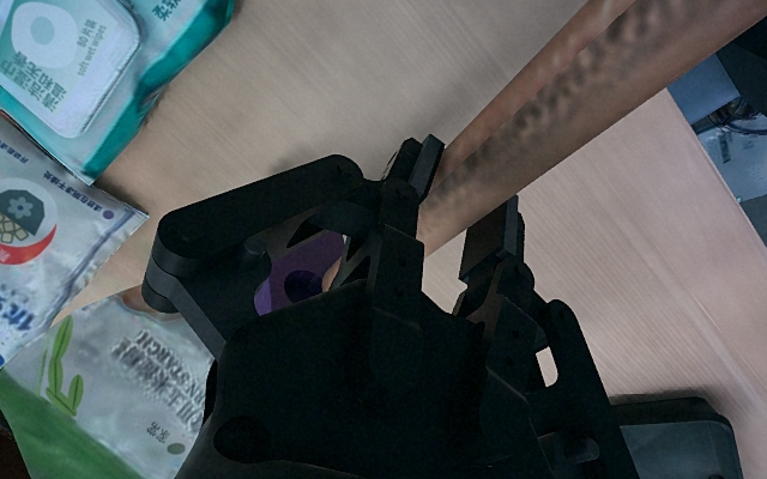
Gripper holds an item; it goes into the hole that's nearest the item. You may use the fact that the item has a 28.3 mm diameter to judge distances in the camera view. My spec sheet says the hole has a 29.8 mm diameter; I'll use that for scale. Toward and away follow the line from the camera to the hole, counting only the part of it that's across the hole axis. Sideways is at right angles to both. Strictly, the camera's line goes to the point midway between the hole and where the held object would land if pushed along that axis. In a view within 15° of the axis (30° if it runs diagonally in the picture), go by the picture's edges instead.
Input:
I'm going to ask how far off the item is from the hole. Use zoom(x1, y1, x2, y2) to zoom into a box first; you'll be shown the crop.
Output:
zoom(230, 200, 410, 380)
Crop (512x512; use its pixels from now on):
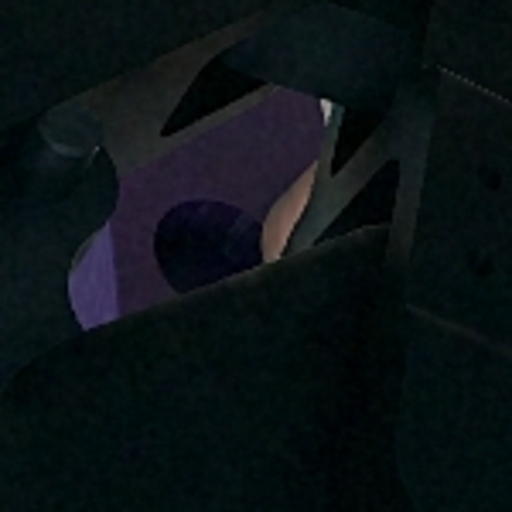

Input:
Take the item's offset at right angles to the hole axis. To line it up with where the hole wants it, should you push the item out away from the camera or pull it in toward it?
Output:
Pull in

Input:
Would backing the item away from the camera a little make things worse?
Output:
Yes

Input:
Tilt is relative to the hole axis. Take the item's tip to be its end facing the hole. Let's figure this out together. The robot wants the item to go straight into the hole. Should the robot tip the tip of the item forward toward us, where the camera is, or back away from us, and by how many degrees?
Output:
Forward toward us, 19 degrees.

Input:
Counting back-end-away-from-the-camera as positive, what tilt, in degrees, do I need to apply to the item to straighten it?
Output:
19 degrees

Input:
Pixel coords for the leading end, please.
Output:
[323, 249]

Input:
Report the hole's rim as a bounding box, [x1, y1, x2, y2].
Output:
[153, 199, 286, 320]

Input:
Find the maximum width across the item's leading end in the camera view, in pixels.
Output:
133 px

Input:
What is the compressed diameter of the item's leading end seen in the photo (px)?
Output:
118 px

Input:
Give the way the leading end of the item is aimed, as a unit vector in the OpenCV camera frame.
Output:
[-0.43, 0.39, 0.81]

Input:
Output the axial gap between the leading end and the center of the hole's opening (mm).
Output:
8 mm

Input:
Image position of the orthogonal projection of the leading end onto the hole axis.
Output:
[238, 236]

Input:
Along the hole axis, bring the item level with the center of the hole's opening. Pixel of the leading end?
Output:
[305, 269]
